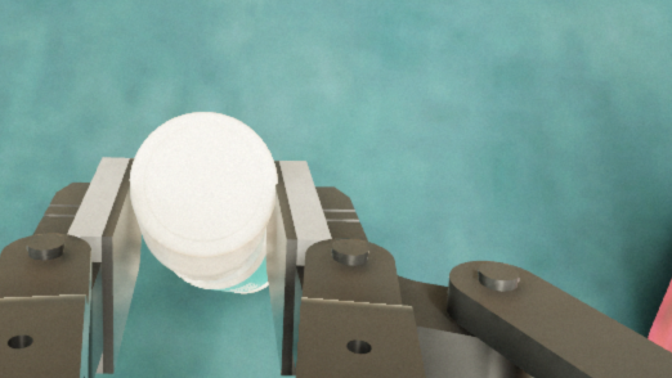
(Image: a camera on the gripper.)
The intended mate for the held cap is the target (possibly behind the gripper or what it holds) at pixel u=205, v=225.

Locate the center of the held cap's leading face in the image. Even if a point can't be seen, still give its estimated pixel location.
(202, 212)
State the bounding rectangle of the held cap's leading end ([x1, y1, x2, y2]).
[139, 151, 266, 278]
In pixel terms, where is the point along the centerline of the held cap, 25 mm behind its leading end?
(203, 182)
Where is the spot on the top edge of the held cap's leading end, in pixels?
(203, 151)
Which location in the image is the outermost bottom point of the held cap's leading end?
(202, 278)
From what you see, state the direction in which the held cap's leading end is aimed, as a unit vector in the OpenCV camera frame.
[-0.03, 0.38, 0.93]
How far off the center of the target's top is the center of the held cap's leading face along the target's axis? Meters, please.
Unclear when looking along the axis: about 0.0020 to 0.0200 m. A look from the side would help.
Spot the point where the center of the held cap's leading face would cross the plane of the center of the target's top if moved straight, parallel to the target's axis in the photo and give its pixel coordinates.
(206, 215)
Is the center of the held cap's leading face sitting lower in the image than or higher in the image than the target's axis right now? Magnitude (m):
higher, 0.0020 m
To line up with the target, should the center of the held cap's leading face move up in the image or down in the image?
down
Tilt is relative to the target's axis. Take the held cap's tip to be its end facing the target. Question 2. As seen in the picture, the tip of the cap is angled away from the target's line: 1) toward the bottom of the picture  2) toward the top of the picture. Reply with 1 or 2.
1
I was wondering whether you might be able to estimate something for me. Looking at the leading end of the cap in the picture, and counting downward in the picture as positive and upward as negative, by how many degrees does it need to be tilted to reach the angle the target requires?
-5°
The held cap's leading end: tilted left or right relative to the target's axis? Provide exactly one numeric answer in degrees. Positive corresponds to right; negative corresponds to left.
-9
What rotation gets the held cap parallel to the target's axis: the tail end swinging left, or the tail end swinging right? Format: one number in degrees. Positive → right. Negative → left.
-9
